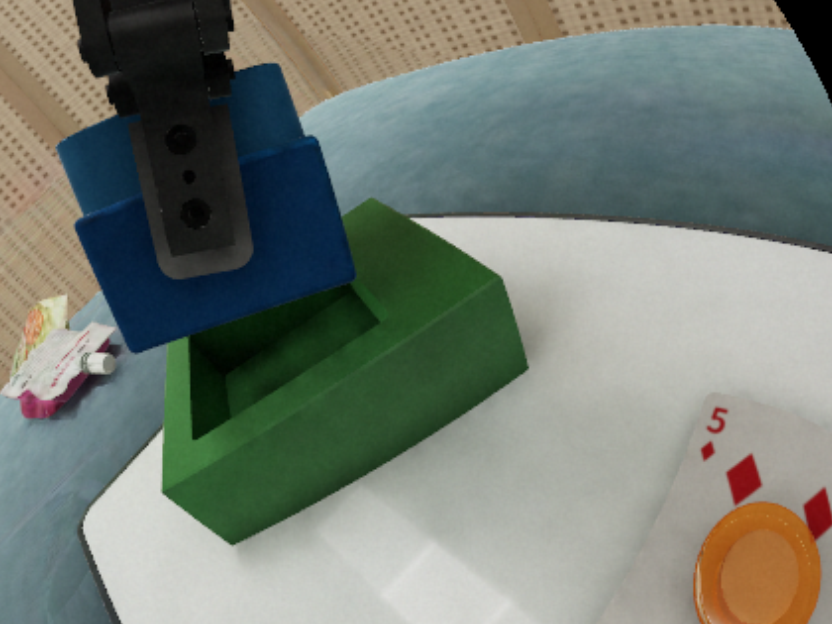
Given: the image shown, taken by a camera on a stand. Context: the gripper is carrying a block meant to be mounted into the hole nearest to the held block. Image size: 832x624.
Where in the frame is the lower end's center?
[237, 286]
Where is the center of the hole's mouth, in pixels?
[268, 327]
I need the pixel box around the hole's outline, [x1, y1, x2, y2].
[188, 242, 391, 443]
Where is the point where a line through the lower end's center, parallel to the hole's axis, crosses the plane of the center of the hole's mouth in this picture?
[268, 326]
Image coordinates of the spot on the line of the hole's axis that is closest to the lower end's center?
[236, 287]
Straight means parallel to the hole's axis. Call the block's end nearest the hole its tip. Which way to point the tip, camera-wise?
Away from the camera.
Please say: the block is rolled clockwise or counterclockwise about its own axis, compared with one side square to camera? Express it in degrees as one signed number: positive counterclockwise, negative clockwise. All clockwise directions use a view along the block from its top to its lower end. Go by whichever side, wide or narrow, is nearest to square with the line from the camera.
-2.2
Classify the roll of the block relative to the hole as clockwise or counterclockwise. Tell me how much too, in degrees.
0.3° counterclockwise
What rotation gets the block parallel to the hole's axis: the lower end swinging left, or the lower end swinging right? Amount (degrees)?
18.2° right
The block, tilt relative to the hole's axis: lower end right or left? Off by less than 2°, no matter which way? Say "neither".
left
